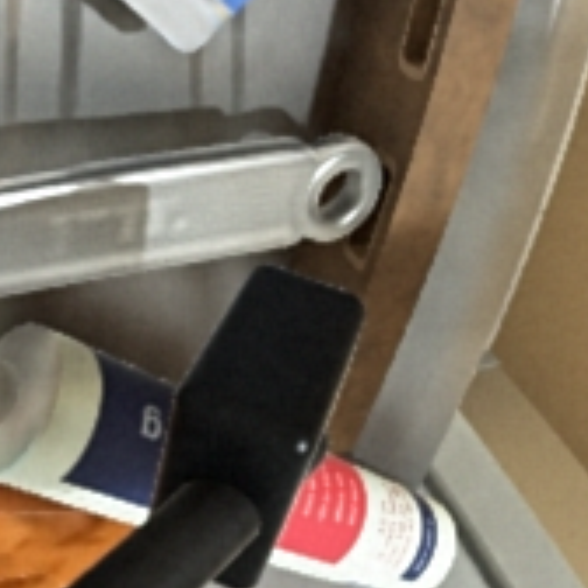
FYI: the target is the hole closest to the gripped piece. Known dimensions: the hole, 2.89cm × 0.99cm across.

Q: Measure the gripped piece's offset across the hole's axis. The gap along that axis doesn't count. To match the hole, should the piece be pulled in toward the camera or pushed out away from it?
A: Pushed out
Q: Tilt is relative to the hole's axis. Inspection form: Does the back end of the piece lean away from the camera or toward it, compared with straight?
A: The back end leans 2° toward the camera.
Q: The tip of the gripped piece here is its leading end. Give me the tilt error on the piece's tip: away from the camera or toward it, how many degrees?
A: Away from the camera, 2°
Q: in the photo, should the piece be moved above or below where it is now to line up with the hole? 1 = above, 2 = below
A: 2
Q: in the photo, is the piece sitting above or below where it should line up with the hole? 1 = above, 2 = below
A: 1
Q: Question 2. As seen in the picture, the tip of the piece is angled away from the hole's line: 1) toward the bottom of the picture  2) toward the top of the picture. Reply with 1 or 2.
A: 2
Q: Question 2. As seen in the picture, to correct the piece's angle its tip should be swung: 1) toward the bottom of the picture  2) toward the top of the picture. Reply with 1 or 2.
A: 1
